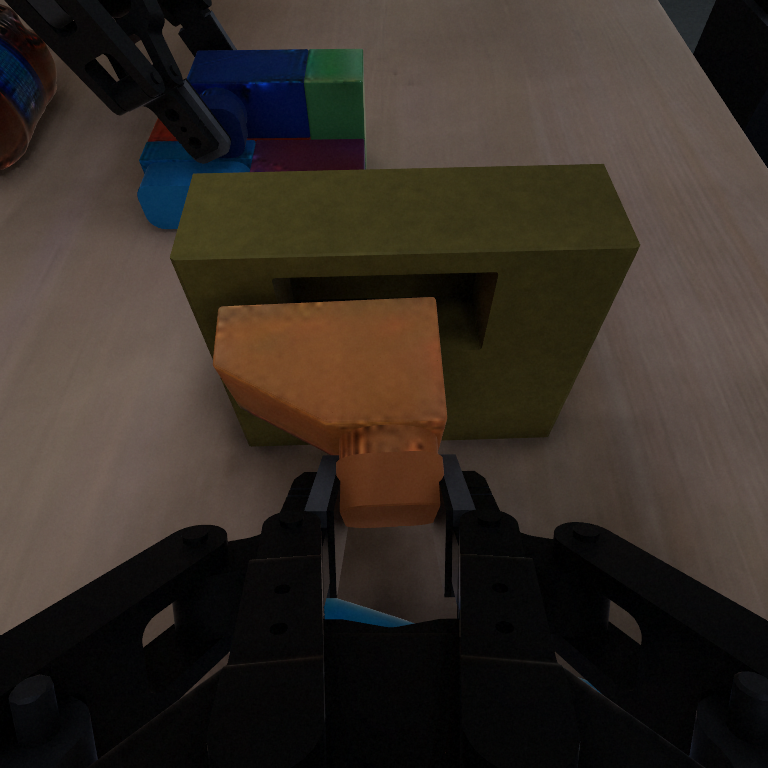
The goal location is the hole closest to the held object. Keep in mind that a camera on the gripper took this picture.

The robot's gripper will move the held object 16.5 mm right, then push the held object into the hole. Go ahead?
No. Tilt the held object's back end 10.3° closer to the camera, pivoting on its leading end. Then make that move, and push it straight in.
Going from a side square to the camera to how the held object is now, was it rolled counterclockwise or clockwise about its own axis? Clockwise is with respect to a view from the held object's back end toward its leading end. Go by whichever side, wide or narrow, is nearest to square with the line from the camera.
counterclockwise
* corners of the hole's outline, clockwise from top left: (271, 278), (499, 272), (481, 349), (289, 355)
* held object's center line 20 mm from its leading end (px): (332, 388)
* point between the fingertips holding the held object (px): (389, 496)
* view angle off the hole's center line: 47.9°
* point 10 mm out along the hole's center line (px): (386, 341)
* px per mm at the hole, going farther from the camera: 2.2
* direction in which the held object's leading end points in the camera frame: [-0.05, -0.91, 0.42]
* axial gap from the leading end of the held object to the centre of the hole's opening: 4.9 mm
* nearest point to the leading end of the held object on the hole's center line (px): (386, 329)
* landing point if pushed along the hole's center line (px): (332, 316)
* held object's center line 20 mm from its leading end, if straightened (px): (330, 382)
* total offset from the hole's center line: 16.5 mm
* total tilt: 10.4°
